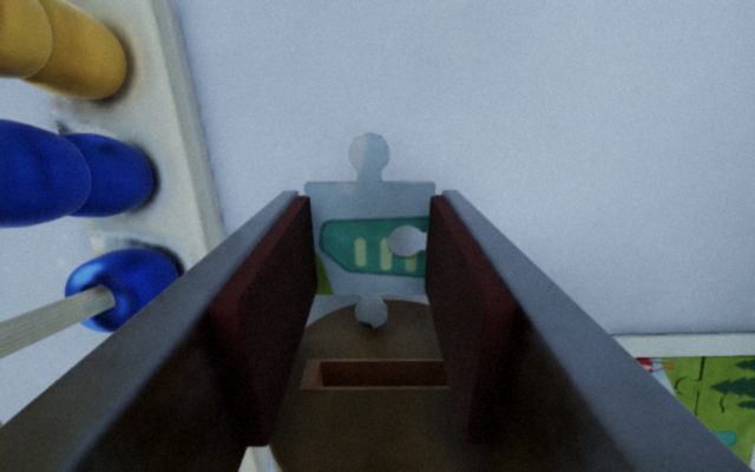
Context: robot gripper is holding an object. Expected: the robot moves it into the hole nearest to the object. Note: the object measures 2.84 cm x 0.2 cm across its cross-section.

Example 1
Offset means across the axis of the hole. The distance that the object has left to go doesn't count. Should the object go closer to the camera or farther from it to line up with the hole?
Closer
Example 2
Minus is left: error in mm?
-5 mm
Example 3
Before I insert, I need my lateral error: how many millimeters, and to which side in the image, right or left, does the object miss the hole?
5 mm, left
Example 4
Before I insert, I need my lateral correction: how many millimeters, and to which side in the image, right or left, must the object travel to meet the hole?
5 mm, right
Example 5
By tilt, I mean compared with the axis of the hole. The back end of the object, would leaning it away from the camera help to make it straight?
No
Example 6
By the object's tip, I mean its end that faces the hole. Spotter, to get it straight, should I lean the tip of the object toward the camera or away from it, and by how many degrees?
Away from the camera, 2°
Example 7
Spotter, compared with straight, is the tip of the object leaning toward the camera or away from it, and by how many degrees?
Toward the camera, 2°
